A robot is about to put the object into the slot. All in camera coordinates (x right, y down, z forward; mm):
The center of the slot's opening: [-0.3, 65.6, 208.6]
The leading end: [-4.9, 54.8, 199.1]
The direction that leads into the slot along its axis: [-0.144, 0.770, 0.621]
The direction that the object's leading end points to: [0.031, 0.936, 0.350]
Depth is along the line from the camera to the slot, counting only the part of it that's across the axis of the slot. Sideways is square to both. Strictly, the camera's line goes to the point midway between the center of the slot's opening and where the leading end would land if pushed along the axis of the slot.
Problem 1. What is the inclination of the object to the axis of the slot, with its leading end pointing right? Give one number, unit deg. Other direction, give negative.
+13
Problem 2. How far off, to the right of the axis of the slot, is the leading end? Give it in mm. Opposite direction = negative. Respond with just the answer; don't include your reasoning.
-6
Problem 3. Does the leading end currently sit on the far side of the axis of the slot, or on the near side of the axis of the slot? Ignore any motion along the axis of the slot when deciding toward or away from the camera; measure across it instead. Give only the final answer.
near side
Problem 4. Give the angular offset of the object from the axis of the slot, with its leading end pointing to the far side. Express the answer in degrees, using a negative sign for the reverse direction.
-17
